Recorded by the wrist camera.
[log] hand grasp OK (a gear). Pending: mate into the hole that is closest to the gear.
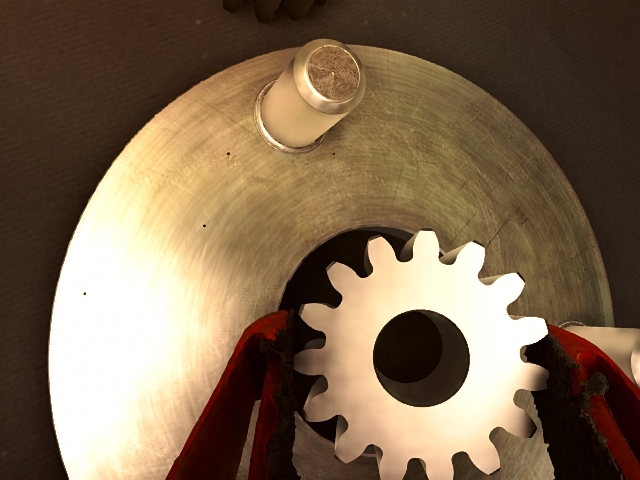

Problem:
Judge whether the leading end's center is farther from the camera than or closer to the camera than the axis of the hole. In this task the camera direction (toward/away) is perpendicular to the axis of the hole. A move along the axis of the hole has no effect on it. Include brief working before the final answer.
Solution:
Leading end at (405, 345), hole at (383, 337)
Gap along the axis ≈ 11.6 mm
Pushed straight in, it lands at (380, 342)
Its miss has a component of 2.8 px closer to the camera
Scale that way ≈ 4.01 px/mm
Offset = 2.8 / 4.01 = 0.7 mm
So: closer

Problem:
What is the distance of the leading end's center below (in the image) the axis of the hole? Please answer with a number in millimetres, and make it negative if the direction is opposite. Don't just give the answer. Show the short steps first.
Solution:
Leading end at (405, 345), hole at (383, 337)
Gap along the axis ≈ 11.6 mm
Pushed straight in, it lands at (380, 342)
Its miss has a component of 5.2 px down in the image
Scale that way ≈ 4.51 px/mm
Offset = 5.2 / 4.51 = 1.2 mm
So: +1.2

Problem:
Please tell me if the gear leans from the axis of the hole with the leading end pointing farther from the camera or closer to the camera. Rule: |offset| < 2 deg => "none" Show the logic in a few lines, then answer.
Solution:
Leading end at (405, 345)
20 mm back along its center line: (417, 354)
If it were straight, that would be at (461, 353)
The difference has a component of 38.8 px closer to the camera
At about 5.06 px/mm, that's 38.8 / 5.06 = 7.7 mm
Its tail end leans asin(7.7 / 20) = 23° that way, so its leading end points farther from the camera
So: farther

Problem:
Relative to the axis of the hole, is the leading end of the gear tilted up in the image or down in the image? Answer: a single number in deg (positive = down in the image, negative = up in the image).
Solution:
-3

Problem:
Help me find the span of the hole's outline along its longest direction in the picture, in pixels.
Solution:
229

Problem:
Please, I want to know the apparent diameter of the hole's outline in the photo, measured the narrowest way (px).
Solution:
203

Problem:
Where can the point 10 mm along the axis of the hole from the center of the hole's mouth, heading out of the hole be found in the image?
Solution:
(405, 339)

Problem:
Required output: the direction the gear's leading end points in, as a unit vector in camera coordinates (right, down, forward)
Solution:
[0.05, 0.11, 0.99]

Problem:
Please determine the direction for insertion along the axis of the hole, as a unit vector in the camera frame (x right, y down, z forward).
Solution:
[-0.34, 0.11, 0.93]
